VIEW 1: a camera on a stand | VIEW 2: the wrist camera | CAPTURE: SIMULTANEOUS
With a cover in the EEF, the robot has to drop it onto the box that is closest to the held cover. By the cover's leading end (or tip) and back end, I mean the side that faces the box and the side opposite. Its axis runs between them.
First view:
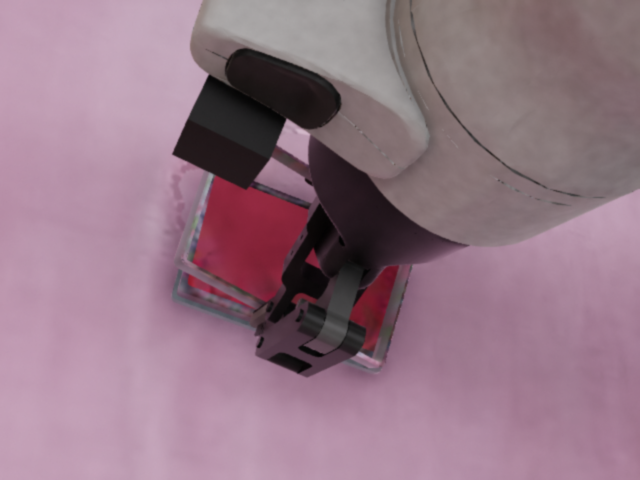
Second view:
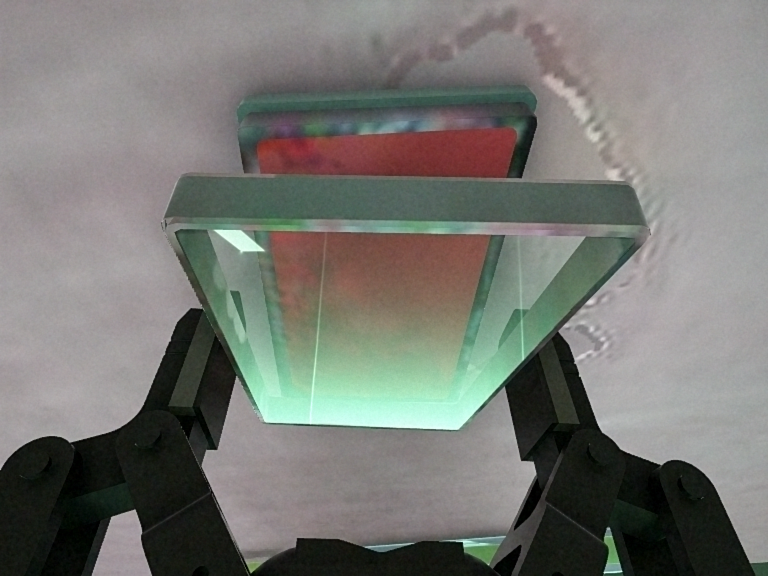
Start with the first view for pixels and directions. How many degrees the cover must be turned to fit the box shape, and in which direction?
3° counterclockwise

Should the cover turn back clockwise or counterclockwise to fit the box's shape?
counterclockwise

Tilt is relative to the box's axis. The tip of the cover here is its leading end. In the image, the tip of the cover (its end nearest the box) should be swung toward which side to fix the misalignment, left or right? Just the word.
right

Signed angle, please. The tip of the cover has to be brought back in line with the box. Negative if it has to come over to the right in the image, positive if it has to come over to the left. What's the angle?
-15°

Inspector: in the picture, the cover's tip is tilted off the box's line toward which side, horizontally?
Left

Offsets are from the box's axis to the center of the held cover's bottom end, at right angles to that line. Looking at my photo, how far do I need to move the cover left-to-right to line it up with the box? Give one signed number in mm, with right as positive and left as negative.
+6.3 mm

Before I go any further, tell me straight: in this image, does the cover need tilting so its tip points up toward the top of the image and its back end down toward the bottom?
No

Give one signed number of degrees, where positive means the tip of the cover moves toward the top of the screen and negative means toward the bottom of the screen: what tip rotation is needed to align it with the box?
-5

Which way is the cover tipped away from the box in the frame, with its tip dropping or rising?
rising

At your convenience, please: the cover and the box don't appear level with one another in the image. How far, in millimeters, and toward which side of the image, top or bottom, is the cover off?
Toward the top, 1.5 mm

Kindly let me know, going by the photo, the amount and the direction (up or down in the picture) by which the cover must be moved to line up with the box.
Down, 1.5 mm
